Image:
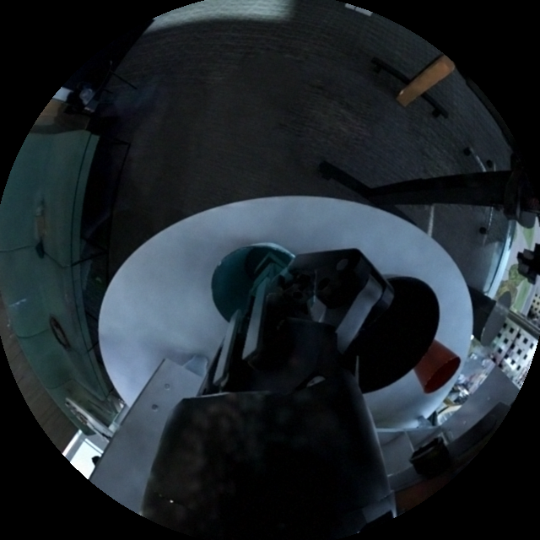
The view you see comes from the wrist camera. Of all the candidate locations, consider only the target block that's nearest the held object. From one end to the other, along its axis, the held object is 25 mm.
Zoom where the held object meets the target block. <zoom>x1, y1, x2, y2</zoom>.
<zoom>220, 230, 320, 330</zoom>
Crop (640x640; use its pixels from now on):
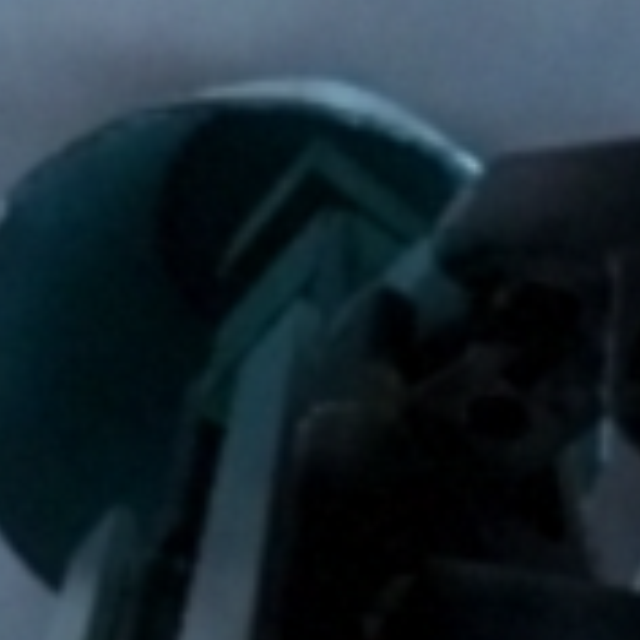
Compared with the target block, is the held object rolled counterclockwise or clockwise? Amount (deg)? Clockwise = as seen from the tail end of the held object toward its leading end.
0°
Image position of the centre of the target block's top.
(323, 275)
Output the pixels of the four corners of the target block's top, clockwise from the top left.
(311, 164), (436, 265), (334, 379), (212, 284)
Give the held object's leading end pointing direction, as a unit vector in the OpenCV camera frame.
[0.06, -0.37, 0.93]
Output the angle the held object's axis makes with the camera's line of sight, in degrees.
25°
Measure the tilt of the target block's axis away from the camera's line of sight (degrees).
18°
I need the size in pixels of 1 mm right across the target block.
6.3
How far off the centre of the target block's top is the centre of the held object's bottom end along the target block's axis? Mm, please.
Hard to tell at this size: roughly 9 to 30 mm. A closer look would settle it.
